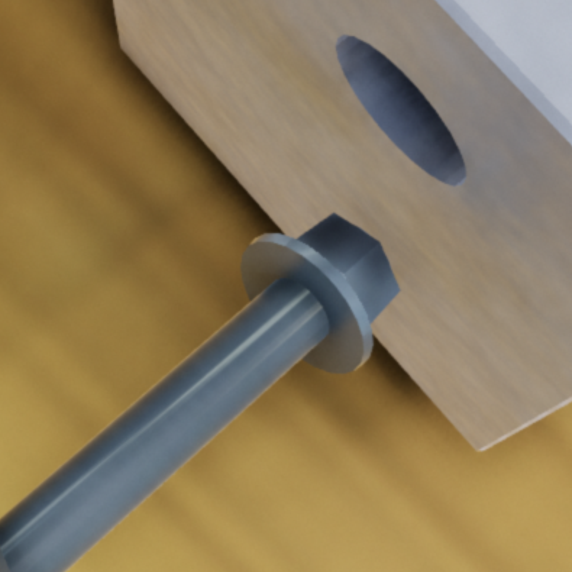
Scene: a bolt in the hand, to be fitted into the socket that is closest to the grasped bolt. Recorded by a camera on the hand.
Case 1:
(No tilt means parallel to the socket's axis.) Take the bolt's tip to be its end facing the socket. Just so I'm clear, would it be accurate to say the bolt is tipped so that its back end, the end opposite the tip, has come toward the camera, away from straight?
Yes
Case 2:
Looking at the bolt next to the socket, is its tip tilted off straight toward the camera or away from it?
Its tip is tilted off away from the camera.
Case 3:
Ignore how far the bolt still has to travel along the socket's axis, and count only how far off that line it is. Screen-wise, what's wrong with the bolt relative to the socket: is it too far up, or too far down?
It's too far down on the screen.
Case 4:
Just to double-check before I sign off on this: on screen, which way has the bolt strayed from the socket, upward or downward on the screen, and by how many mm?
Downward, 5.4 mm
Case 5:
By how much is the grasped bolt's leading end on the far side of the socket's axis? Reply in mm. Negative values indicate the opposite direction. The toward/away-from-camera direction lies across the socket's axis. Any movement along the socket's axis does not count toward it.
8.5
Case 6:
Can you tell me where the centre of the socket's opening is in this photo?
(399, 111)
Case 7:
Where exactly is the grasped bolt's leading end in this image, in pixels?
(360, 255)
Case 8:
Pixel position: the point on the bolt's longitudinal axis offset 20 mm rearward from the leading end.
(147, 444)
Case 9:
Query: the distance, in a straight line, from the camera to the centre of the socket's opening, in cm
10.0 cm
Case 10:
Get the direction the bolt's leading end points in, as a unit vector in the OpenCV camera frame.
[0.69, -0.55, 0.47]
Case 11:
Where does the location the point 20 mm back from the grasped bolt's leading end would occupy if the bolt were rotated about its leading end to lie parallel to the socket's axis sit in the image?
(126, 453)
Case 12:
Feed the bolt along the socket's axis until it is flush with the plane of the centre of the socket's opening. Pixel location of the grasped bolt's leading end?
(427, 199)
